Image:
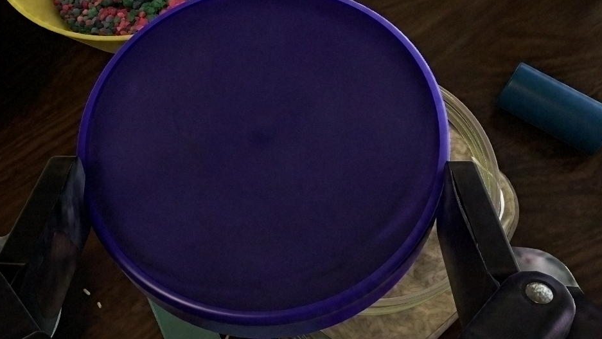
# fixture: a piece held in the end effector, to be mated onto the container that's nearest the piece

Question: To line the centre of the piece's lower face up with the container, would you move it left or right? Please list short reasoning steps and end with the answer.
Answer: Leading end at (265, 155), container at (372, 174)
Gap along the axis ≈ 52.8 mm
Pushed straight on, it lands at (272, 215)
Its miss has a component of 95.5 px left
Scale that way ≈ 2.93 px/mm
Offset = 95.5 / 2.93 = 32.6 mm
=> Right
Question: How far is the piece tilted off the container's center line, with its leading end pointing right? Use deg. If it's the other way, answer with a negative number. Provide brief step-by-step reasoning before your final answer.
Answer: Leading end at (265, 155)
10 mm back along its center line: (263, 139)
If it were straight, that would be at (264, 139)
The difference has a component of 1.1 px left
At about 3.89 px/mm, that's 1.1 / 3.89 = 0.3 mm
Its back end leans asin(0.3 / 10) = 2° that way, so its leading end points right
=> 2
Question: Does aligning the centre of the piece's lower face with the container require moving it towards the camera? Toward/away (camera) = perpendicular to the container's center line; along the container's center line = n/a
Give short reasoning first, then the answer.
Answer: Leading end at (265, 155), container at (372, 174)
Gap along the axis ≈ 52.8 mm
Pushed straight on, it lands at (272, 215)
Its miss has a component of 52.2 px towards the camera
Scale that way ≈ 2.77 px/mm
Offset = 52.2 / 2.77 = 18.8 mm
=> No
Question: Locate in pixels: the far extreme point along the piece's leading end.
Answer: (287, 11)
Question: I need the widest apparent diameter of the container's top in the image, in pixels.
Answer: 258
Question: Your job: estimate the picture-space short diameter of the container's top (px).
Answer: 237
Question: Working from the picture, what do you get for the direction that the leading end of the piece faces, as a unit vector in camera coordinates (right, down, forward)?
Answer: [0.07, 0.47, 0.88]
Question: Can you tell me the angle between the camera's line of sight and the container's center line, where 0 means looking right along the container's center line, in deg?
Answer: 22
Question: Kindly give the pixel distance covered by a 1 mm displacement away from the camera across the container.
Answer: 2.7
